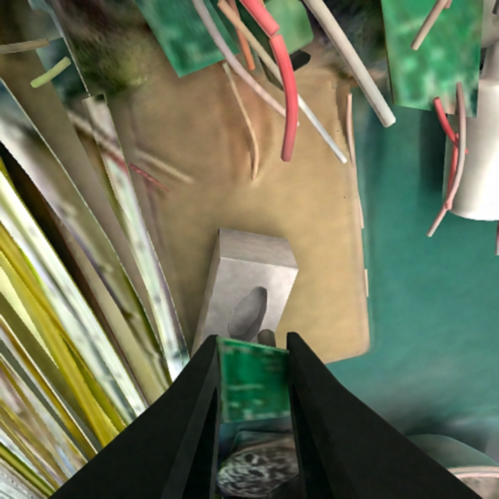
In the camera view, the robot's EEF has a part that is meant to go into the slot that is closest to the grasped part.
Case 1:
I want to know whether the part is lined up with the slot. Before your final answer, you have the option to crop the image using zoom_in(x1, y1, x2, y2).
zoom_in(130, 230, 320, 420)
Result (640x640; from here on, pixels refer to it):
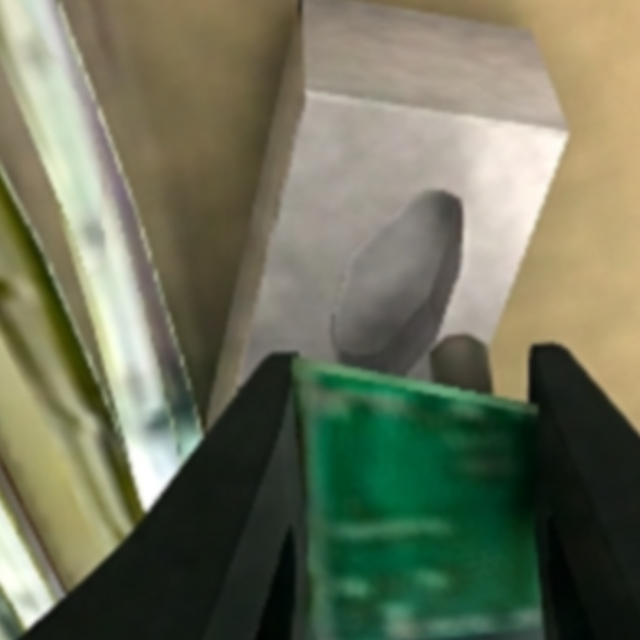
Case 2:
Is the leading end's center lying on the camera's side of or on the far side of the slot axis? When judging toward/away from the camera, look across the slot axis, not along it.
Far side
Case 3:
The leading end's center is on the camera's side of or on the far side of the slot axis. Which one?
Far side
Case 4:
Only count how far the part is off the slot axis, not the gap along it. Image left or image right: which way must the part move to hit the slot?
Image left
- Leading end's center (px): (415, 433)
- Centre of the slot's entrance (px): (393, 301)
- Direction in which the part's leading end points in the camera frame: [-0.08, -0.50, 0.86]
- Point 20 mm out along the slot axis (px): (411, 448)
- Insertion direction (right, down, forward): [-0.09, -0.51, 0.85]
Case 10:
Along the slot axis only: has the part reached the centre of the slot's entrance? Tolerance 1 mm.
No
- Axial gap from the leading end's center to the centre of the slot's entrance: 13.8 mm
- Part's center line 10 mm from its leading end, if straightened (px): (426, 517)
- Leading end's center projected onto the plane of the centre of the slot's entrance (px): (403, 335)
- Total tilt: 1°
